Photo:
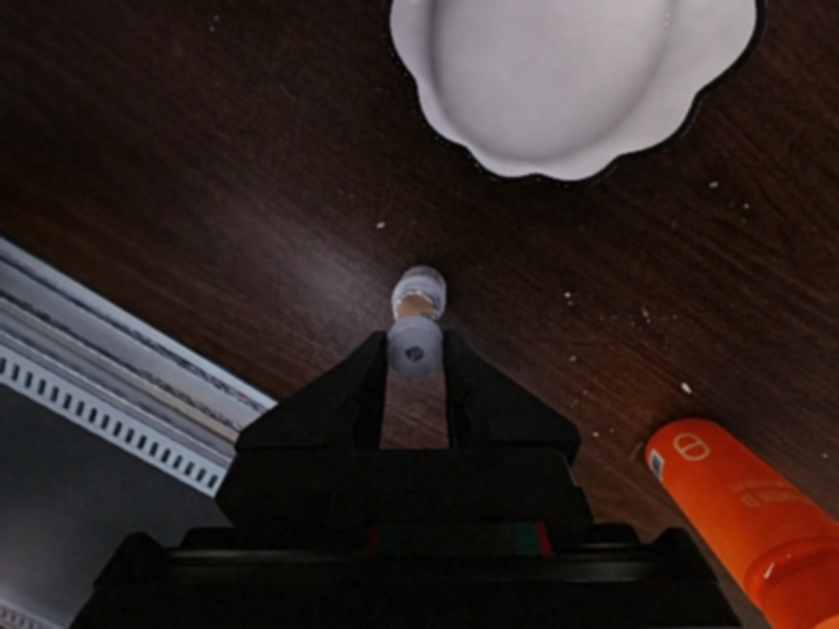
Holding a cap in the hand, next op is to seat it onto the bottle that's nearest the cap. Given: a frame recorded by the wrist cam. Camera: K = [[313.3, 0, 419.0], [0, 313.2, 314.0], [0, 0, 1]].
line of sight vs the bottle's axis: 19.8 deg
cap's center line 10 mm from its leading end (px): (414,351)

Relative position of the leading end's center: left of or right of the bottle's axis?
right

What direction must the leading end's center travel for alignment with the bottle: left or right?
left
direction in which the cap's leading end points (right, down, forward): [0.00, -0.40, 0.92]
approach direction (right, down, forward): [0.09, -0.33, 0.94]
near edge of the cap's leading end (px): (422,316)

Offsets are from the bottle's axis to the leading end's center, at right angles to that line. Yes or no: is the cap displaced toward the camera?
No
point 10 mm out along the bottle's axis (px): (412,319)
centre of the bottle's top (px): (414,312)
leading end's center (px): (415,340)
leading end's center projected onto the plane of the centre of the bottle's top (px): (417,330)
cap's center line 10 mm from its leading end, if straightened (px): (412,349)
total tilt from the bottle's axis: 7.2 deg
